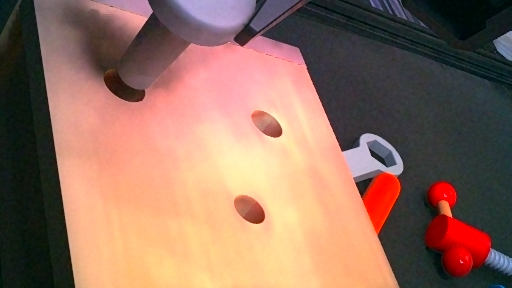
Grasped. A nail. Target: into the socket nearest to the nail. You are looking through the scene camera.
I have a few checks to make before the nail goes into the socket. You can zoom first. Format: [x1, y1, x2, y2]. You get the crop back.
[50, 0, 200, 150]
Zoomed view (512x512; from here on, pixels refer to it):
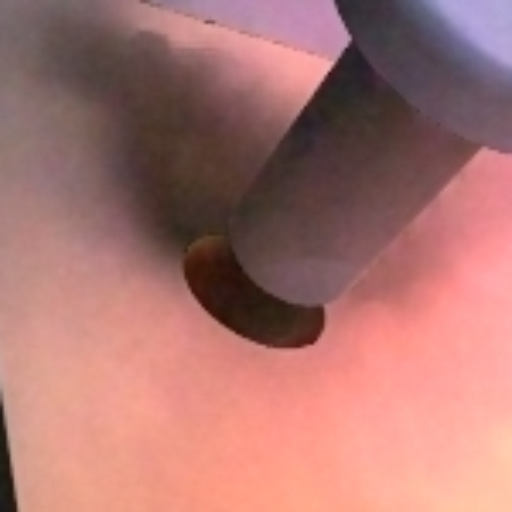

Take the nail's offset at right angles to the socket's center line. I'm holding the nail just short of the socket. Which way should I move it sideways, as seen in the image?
Left.

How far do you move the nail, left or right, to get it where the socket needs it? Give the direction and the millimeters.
1 mm left

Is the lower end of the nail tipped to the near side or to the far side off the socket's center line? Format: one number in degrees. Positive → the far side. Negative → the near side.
17

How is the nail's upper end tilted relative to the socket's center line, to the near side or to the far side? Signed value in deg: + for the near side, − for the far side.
17
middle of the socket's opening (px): (255, 290)
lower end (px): (294, 245)
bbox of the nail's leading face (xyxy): [227, 183, 359, 307]
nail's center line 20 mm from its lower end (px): (377, 142)
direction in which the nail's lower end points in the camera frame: [-0.50, 0.42, 0.76]
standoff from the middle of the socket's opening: 7 mm
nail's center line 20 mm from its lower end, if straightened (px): (387, 100)
